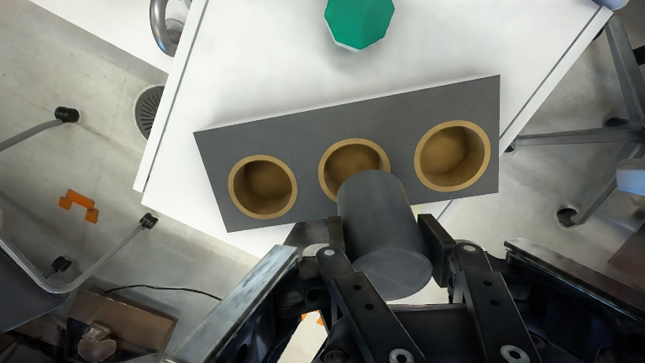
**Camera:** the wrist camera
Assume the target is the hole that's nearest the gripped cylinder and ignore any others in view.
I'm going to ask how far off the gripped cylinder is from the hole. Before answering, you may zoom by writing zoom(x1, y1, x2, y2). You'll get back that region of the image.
zoom(270, 110, 490, 330)
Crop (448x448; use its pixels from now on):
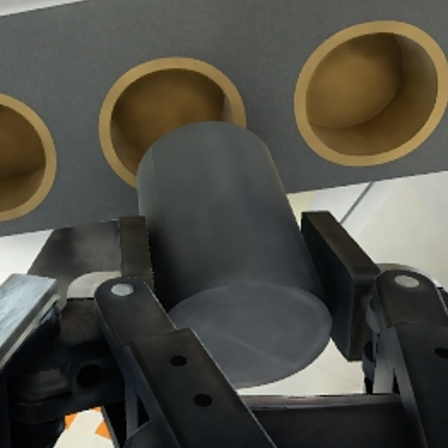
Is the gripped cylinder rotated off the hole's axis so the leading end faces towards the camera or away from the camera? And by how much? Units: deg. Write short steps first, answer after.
If it were straight, the gripped cylinder would be seen about 25° from end-on
It's seen about 41° from end-on
Its tail end leans 41 - 25 = 16° away from the camera, so its leading end points towards the camera
Final answer: Towards, 16°
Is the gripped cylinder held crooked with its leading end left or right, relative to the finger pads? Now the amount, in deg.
Left, 1°
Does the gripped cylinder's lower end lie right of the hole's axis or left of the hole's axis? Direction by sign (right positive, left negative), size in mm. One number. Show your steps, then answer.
Leading end at (204,174), hole at (172,129)
Gap along the axis ≈ 25.5 mm
Pushed straight in, it lands at (196,145)
Its miss has a component of 21.1 px right
Scale that way ≈ 2.85 px/mm
Offset = 21.1 / 2.85 = 7.4 mm
Final answer: 7.4
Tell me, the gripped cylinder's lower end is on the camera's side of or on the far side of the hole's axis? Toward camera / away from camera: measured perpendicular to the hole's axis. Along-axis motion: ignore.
Far side
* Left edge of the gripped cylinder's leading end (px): (138,187)
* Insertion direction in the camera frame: [0.04, -0.36, 0.93]
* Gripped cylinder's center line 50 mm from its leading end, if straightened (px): (224,258)
